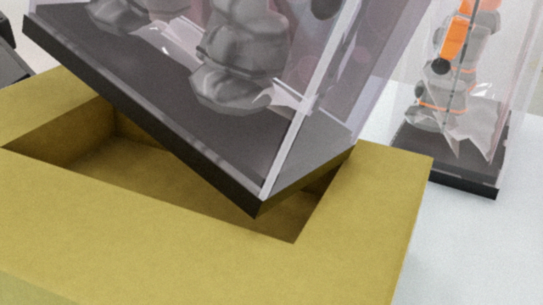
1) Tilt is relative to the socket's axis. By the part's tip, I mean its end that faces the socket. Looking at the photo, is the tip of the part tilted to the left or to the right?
To the left.
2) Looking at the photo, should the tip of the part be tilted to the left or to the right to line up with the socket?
To the right.
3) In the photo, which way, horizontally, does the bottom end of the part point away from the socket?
Left
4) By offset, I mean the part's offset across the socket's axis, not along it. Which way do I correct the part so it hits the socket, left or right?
left
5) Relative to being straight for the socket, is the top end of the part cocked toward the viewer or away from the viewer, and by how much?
Toward the viewer, 6°
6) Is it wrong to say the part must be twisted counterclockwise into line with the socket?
No
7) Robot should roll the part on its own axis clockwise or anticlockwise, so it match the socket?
anticlockwise
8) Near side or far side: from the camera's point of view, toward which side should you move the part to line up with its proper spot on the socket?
Near side
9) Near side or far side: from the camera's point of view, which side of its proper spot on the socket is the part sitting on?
Far side
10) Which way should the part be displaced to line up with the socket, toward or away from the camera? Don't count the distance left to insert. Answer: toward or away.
toward
